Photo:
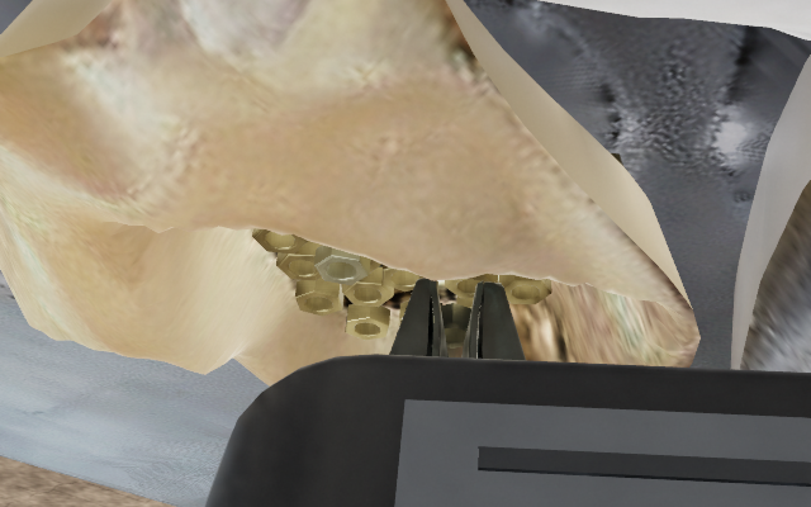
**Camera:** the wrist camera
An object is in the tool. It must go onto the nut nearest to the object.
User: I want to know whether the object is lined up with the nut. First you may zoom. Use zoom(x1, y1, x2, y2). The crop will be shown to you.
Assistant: zoom(330, 140, 590, 400)
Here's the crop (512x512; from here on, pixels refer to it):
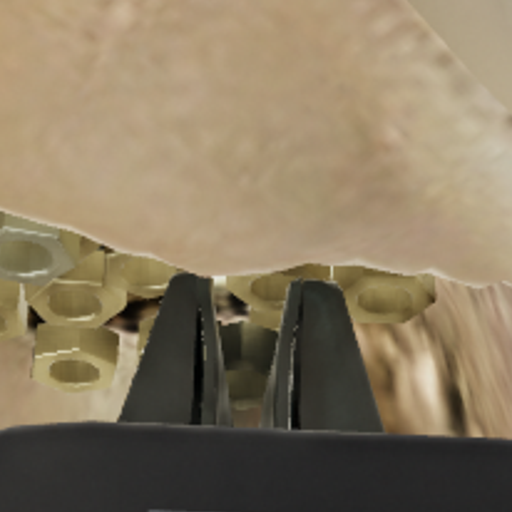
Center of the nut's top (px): (149,274)
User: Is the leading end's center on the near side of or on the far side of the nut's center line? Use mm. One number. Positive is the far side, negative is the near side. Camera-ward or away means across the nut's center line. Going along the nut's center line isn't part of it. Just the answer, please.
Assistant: -3.1
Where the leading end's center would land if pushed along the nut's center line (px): (244,258)
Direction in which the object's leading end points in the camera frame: [0.05, -0.83, 0.55]
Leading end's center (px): (242,346)
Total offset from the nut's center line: 8.8 mm
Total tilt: 0.3°
